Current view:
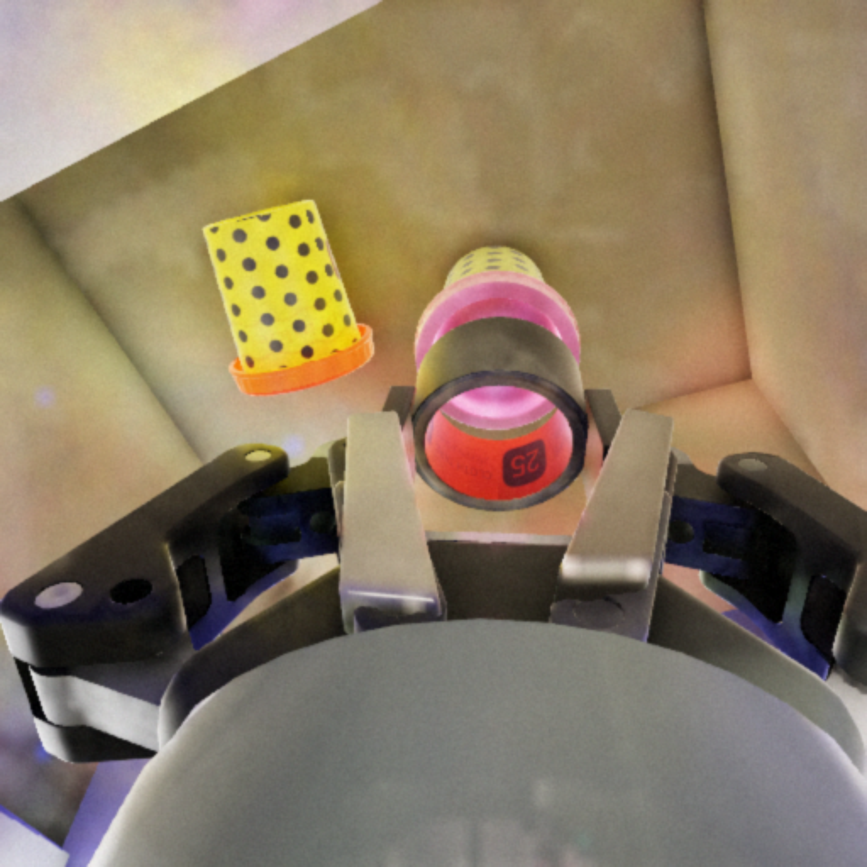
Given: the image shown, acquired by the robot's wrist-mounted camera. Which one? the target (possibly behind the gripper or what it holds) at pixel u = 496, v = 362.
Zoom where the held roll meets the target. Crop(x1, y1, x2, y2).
crop(400, 210, 720, 530)
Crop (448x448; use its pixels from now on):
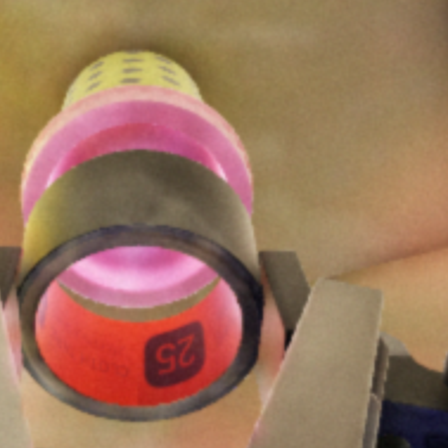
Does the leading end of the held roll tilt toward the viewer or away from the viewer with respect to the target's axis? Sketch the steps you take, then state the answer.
If it were straight, the held roll would be seen about 29° from end-on
It's seen about 34° from end-on
Its rear end leans 34 - 29 = 5° away from the viewer, so its leading end points toward the viewer
=> Toward
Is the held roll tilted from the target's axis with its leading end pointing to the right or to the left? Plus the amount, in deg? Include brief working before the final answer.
Leading end at (137, 249)
20 mm back along its center line: (137, 311)
If it were straight, that would be at (139, 302)
The difference has a component of 2.4 px to the left
At about 5.47 px/mm, that's 2.4 / 5.47 = 0.4 mm
Its rear end leans asin(0.4 / 20) = 1° that way, so its leading end points to the right
=> 1° right
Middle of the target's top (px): (136, 213)
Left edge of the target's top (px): (22, 218)
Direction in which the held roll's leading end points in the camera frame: [0.07, -0.62, 0.78]
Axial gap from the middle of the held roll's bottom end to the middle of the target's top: 17.7 mm
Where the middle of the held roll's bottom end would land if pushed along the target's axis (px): (135, 209)
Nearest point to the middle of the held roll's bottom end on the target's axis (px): (137, 253)
